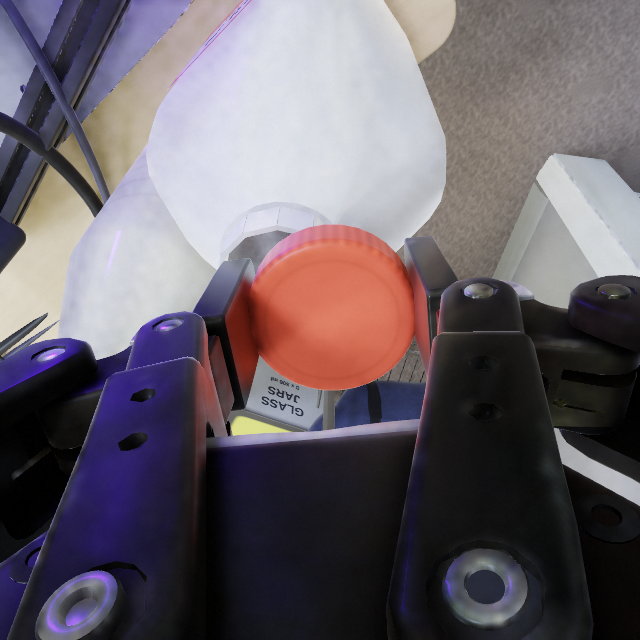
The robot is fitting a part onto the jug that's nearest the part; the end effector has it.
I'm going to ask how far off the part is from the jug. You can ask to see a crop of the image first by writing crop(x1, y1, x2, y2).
crop(180, 50, 560, 430)
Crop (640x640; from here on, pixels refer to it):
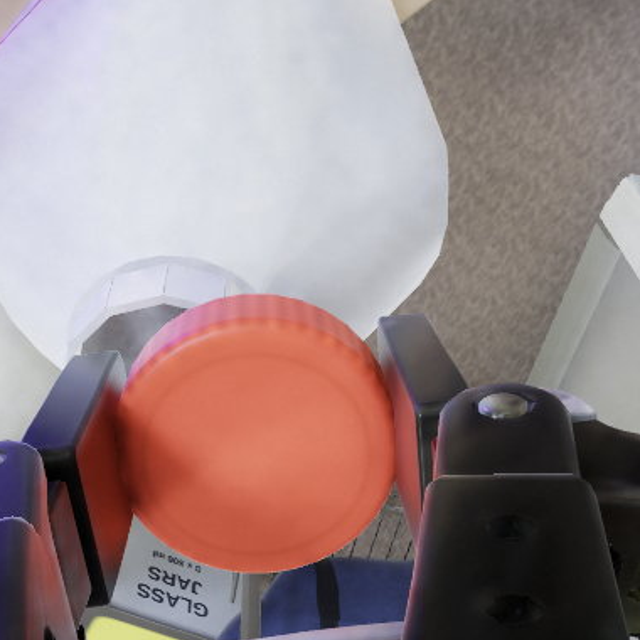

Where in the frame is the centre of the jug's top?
[170, 390]

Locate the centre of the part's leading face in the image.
[255, 418]

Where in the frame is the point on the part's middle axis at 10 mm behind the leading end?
[255, 450]

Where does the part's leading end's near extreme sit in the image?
[269, 290]

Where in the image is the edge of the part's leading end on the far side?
[243, 529]

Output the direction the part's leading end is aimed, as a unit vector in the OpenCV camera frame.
[0.02, -0.48, 0.88]

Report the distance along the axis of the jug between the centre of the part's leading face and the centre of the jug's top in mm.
6.7 mm

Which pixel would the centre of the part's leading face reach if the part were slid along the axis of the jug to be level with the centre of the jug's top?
[256, 390]

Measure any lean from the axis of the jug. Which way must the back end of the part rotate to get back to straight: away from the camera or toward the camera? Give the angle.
Away from the camera, 13°

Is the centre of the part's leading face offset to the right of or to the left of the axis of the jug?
Right

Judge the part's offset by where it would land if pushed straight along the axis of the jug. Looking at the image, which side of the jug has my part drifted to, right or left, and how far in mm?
Right, 13.3 mm

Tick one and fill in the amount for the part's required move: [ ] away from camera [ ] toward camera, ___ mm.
Away from camera, 1.3 mm

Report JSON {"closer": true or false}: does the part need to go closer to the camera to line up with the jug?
{"closer": false}

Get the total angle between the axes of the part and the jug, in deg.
13

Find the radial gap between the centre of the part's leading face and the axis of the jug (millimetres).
13.4
